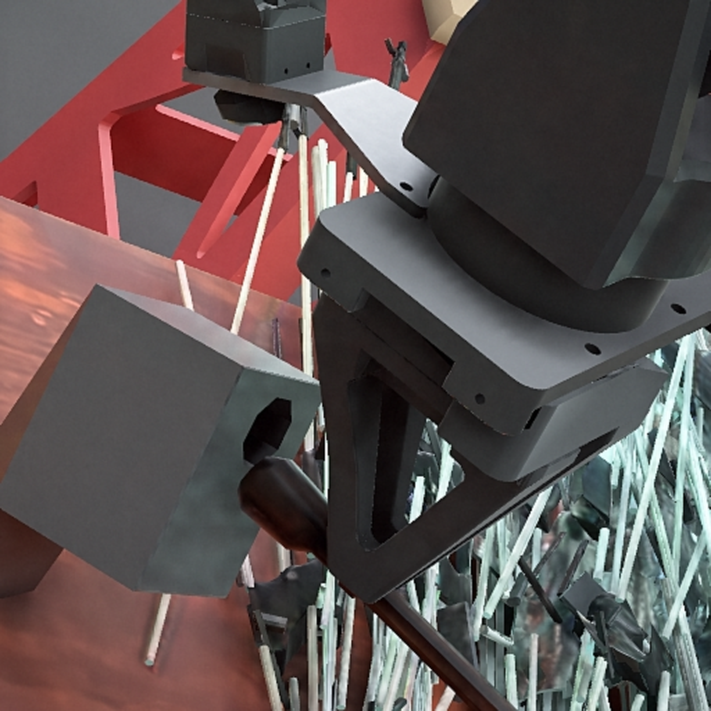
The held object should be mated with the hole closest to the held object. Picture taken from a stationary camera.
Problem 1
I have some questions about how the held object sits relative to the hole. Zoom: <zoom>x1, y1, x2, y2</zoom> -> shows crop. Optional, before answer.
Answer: <zoom>130, 341, 500, 711</zoom>
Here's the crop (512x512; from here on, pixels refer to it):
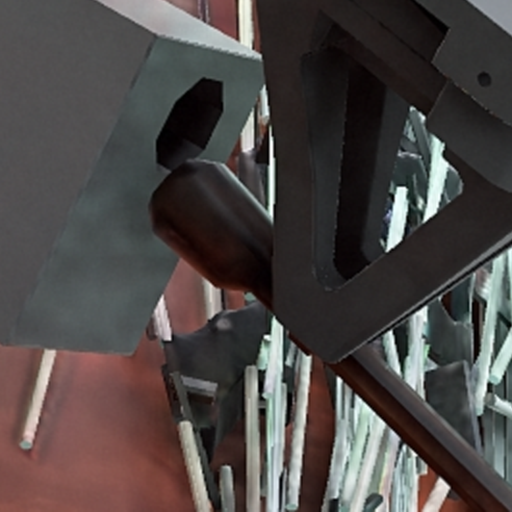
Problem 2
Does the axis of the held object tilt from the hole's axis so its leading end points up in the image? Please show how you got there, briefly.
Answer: Leading end at (172, 182)
50 mm back along its center line: (367, 374)
If it were straight, that would be at (394, 311)
The difference has a component of 69.1 px down in the image
At about 5.71 px/mm, that's 69.1 / 5.71 = 12.1 mm
Its rear end leans asin(12.1 / 50) = 14° that way, so its leading end points up in the image
So: Yes
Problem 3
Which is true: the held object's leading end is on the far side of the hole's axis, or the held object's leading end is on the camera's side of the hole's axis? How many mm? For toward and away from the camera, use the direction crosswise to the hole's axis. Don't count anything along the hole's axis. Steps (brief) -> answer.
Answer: Leading end at (172, 182), hole at (189, 126)
Gap along the axis ≈ 7.2 mm
Pushed straight in, it lands at (142, 164)
Its miss has a component of 22.1 px towards the camera
Scale that way ≈ 2.49 px/mm
Offset = 22.1 / 2.49 = 8.9 mm
So: 8.9 mm to the camera's side
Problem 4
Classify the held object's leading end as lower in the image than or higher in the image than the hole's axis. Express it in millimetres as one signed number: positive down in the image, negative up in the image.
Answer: 10.4
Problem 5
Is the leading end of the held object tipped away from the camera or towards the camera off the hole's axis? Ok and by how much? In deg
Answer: 11° towards
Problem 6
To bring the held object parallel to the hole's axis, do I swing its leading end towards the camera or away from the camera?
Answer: Away
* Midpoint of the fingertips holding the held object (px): (322, 329)
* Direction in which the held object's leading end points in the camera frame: [-0.70, -0.67, 0.27]
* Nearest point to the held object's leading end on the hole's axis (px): (220, 143)
